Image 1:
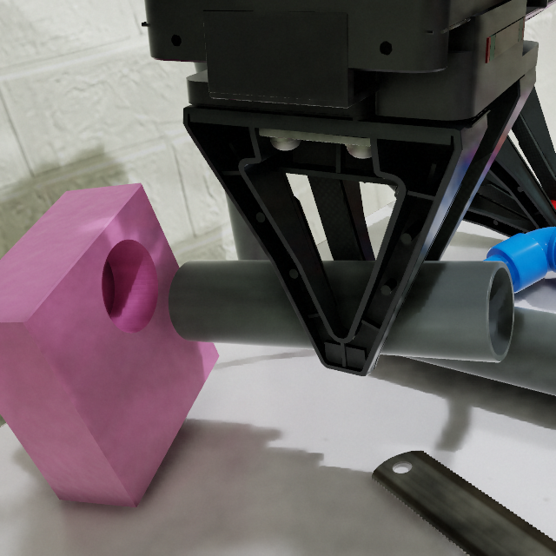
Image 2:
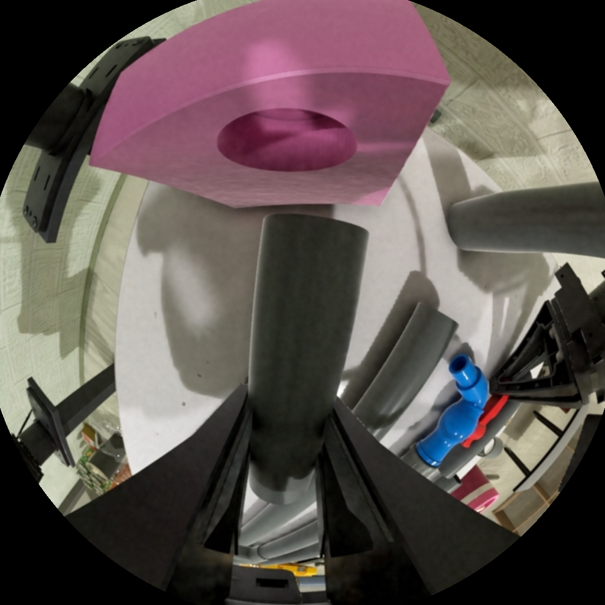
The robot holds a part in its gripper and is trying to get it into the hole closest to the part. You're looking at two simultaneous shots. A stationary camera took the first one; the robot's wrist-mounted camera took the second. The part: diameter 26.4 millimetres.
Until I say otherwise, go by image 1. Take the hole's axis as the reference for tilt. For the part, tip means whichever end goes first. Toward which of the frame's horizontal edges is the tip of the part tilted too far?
Toward the top edge

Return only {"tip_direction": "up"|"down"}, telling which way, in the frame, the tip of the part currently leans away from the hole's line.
{"tip_direction": "up"}

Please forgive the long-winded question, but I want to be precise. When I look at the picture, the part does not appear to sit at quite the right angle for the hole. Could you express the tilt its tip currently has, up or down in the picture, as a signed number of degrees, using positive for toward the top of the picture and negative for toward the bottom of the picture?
+3.1°

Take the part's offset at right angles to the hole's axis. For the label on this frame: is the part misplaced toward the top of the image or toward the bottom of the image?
Bottom

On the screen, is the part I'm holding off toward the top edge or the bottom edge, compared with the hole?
bottom

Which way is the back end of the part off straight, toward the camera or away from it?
Toward the camera, by 5.6°.

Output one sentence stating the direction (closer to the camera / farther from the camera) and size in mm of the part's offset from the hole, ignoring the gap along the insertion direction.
The part is 11 mm farther from the camera.

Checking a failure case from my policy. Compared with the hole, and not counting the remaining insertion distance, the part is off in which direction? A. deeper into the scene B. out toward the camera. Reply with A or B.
A

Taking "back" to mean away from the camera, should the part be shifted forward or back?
forward
